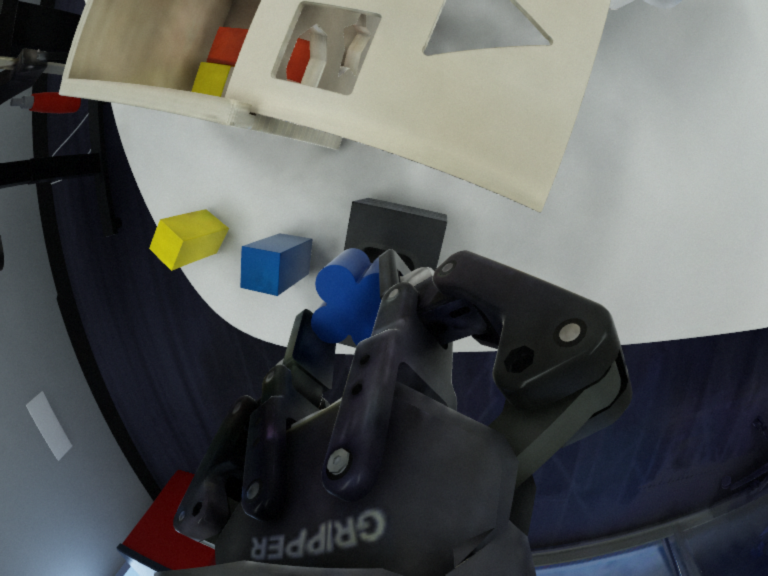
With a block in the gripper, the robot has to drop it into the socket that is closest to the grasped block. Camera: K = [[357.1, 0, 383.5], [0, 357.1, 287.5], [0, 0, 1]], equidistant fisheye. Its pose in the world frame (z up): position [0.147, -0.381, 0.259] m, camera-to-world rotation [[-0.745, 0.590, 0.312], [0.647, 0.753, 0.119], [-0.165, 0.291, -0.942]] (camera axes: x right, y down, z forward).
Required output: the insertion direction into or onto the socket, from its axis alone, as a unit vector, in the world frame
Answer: [0.00, 0.00, -1.00]
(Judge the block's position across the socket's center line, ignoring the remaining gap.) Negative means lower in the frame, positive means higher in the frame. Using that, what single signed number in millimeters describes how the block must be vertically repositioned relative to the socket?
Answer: -7 mm
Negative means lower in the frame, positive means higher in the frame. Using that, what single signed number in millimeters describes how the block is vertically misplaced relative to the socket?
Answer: +7 mm
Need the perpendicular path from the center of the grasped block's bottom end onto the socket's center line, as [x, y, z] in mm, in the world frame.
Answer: [3.9, 6.1, 0.0]
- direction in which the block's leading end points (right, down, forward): [0.11, -0.28, 0.95]
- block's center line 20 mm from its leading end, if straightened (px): (359, 296)
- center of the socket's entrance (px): (381, 279)
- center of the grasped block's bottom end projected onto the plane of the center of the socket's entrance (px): (380, 268)
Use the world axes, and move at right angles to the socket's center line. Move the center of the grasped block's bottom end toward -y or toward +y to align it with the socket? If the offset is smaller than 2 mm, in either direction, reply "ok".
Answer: +y
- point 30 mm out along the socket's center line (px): (372, 294)
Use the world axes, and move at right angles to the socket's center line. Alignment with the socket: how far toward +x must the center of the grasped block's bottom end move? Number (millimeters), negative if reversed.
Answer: +4
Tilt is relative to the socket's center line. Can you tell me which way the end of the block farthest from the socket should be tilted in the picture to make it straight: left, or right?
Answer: Left
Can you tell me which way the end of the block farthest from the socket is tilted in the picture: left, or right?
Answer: Right
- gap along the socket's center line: 37 mm
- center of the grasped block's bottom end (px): (367, 284)
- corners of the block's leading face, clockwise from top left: (339, 245), (407, 258), (395, 322), (330, 309)
